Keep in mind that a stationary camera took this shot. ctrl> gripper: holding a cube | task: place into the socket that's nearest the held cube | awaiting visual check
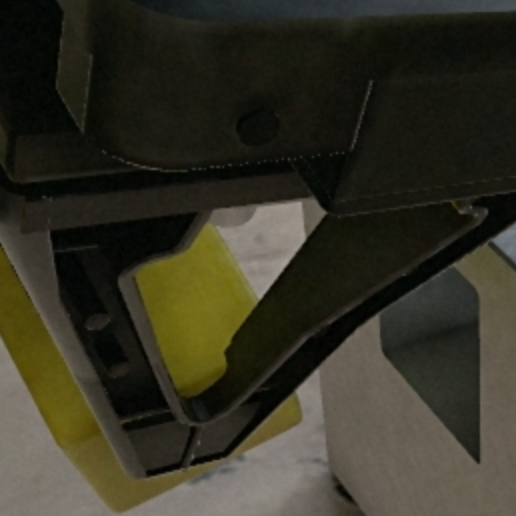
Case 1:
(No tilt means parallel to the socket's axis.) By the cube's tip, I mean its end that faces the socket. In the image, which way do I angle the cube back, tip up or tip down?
Tip down
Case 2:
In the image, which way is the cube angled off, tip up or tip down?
Tip up
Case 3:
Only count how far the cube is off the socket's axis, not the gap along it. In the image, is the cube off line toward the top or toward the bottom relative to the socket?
Toward the top
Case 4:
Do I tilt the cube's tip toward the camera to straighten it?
No.
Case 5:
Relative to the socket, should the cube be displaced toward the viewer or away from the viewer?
Toward the viewer
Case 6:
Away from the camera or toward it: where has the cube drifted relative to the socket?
Away from it
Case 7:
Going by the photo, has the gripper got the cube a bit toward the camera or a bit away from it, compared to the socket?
A bit away from the camera, 10.0 mm.
